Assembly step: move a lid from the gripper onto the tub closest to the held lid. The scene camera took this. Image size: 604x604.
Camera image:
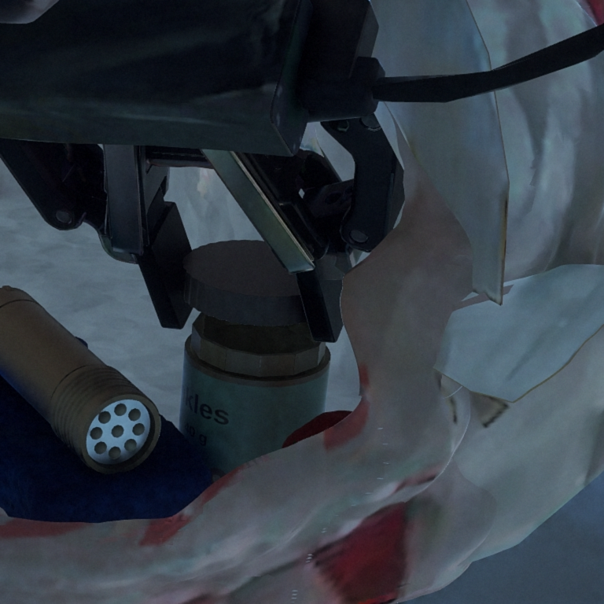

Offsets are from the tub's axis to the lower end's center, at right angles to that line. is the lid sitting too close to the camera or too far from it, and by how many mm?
too far from the camera, 5.8 mm
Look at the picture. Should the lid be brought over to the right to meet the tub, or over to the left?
right
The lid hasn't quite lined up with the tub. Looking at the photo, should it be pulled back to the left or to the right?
It should be pulled back to the right.
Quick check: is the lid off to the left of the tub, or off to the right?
It's off to the left.
